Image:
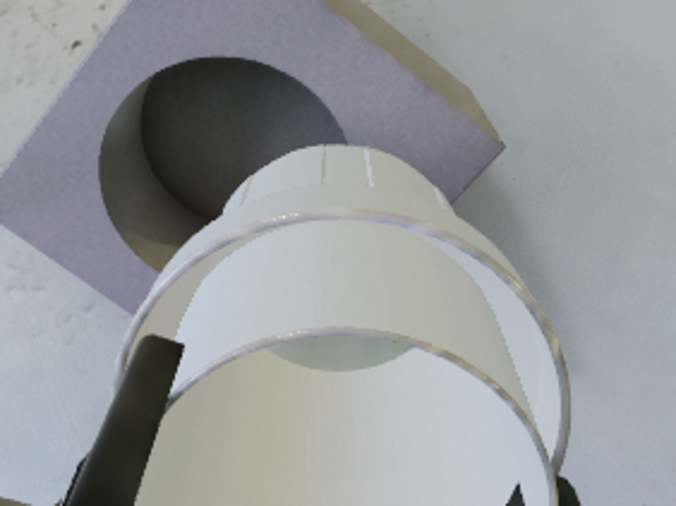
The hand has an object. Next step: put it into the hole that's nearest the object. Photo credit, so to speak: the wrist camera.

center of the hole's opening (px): (225, 180)
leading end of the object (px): (337, 260)
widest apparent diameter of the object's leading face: 251 px
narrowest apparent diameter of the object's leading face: 225 px
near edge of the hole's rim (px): (249, 59)
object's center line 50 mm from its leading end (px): (339, 432)
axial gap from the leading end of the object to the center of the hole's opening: 3.39 cm
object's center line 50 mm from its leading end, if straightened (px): (333, 438)
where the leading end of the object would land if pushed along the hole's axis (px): (339, 193)
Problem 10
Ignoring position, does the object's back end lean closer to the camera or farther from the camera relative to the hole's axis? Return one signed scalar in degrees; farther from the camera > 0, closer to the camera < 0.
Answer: -1
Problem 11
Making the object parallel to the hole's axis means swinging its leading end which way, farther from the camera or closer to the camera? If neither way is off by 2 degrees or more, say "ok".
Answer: ok
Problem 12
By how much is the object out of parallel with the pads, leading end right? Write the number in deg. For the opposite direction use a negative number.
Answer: 1
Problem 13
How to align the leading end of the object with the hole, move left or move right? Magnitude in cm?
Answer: left, 3.22 cm
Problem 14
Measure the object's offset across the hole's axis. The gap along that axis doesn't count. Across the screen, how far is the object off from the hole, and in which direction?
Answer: 32.2 mm to the right
